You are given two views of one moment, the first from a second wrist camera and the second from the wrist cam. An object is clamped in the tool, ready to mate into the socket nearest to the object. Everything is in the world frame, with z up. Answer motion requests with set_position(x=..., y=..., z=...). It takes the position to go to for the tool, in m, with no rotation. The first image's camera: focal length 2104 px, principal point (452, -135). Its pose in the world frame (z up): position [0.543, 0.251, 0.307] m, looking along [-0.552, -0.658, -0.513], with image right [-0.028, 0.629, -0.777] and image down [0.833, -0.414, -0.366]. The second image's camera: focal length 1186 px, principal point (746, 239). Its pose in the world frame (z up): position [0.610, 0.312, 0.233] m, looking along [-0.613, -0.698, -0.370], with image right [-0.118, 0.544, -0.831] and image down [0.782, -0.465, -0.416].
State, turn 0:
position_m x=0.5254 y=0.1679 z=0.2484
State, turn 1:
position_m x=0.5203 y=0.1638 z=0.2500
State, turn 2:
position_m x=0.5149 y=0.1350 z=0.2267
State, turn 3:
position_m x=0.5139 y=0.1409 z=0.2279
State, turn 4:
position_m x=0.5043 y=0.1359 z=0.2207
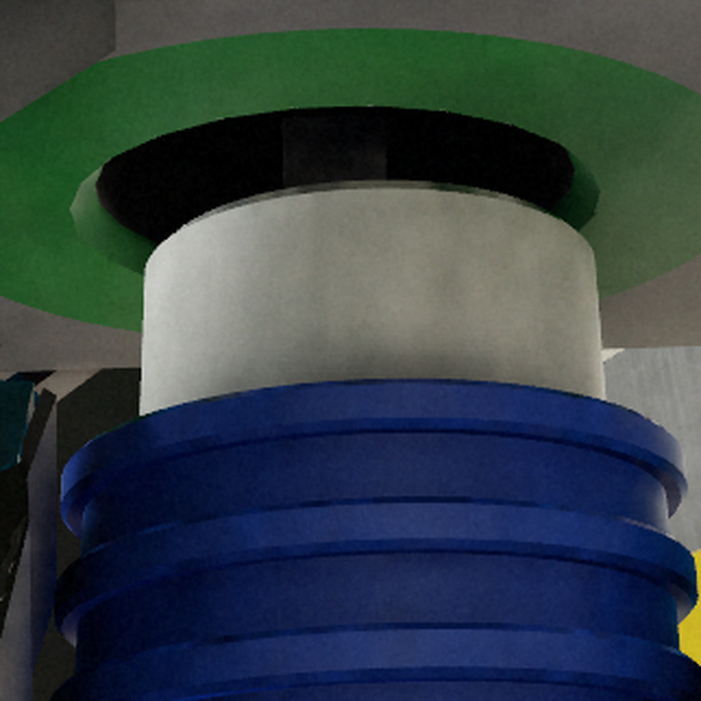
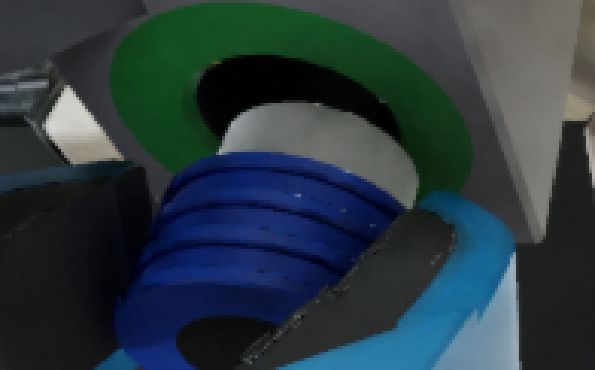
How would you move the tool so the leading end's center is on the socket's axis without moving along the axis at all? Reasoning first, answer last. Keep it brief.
Now at x=0.5043 y=0.1359 z=0.2207
Move by x=0.0006 y=0.0043 z=0.0063
x: 0.5043 + 0.0006 = 0.5049
y: 0.1359 + 0.0043 = 0.1402
z: 0.2207 + 0.0063 = 0.2270
Answer: set_position(x=0.5049, y=0.1402, z=0.2270)
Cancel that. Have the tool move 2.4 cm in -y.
set_position(x=0.5043, y=0.1119, z=0.2207)
